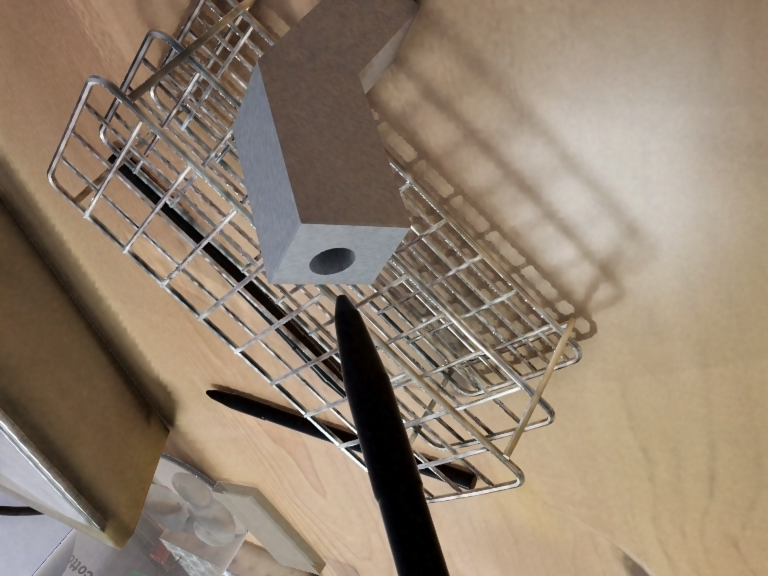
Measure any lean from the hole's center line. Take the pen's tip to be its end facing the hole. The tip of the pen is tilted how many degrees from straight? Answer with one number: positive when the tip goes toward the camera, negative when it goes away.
-5°

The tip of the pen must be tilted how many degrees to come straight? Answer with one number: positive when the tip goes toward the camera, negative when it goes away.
+5°

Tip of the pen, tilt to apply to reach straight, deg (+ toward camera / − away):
5°

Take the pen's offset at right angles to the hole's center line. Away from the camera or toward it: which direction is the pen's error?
Toward the camera.
